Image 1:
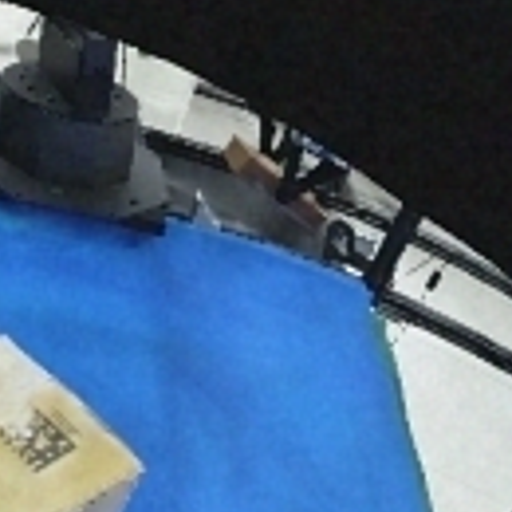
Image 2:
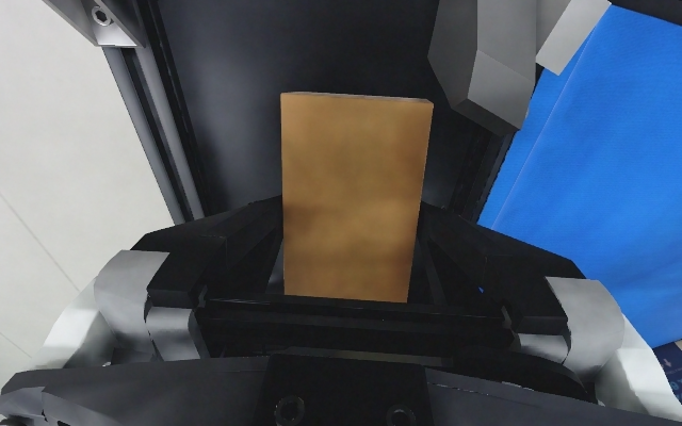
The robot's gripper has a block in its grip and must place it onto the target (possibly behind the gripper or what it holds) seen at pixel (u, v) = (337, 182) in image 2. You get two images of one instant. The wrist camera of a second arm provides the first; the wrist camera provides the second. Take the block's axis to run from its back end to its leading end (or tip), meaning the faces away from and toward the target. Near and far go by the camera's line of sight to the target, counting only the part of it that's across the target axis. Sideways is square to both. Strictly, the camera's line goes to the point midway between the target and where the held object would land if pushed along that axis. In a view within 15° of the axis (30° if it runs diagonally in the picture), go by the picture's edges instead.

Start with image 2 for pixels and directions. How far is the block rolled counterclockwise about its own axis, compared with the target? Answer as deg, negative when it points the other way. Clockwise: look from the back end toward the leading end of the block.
-0.8
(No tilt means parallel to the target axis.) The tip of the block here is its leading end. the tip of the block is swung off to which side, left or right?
right
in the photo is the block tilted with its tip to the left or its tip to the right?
right
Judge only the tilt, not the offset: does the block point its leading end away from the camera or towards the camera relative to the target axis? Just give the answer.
Away
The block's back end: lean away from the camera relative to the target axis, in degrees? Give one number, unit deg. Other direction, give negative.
-21.9
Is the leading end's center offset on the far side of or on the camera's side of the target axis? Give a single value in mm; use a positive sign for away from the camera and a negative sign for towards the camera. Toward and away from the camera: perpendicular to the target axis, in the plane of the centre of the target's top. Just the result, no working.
-13.2
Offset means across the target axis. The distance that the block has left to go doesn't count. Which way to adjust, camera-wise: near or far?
Far.
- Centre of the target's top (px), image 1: (244, 210)
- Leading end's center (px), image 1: (268, 194)
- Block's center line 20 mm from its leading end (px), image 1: (279, 181)
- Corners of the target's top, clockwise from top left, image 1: (131, 144), (319, 205), (357, 292), (150, 222)
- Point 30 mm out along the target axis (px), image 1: (252, 189)
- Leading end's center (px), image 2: (355, 198)
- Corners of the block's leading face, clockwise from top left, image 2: (298, 91), (426, 98), (400, 284), (297, 277)
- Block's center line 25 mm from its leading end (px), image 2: (354, 214)
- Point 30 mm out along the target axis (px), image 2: (340, 213)
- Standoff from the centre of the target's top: 34.0 mm
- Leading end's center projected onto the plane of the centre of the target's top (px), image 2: (349, 163)
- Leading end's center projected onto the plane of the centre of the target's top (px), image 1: (258, 218)
